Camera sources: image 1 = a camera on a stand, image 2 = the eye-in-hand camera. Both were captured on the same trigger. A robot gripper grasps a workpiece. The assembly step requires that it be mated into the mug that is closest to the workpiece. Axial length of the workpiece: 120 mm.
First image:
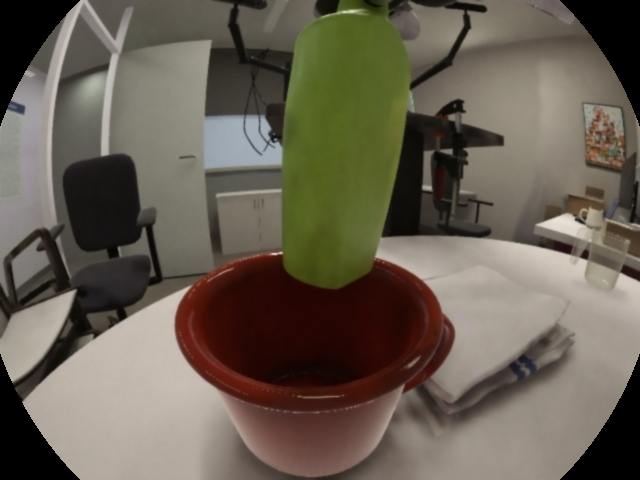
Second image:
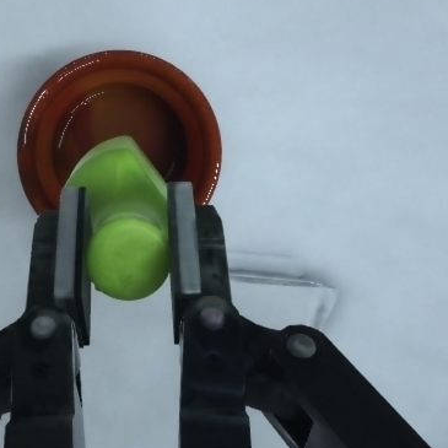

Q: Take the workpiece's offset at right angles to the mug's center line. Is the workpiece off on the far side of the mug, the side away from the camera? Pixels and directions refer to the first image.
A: Yes

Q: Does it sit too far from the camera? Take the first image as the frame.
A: Yes.

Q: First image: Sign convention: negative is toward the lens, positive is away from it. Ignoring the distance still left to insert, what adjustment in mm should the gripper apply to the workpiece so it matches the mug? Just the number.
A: -5.7

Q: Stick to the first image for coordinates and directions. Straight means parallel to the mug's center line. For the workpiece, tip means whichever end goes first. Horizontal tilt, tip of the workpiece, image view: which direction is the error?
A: Left

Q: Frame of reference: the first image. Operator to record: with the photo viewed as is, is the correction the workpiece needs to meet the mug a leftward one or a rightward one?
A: Leftward

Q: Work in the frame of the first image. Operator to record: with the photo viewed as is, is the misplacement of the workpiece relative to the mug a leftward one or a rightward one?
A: Rightward

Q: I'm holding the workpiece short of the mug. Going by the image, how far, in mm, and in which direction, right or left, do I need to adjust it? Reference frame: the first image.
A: 7.4 mm, left
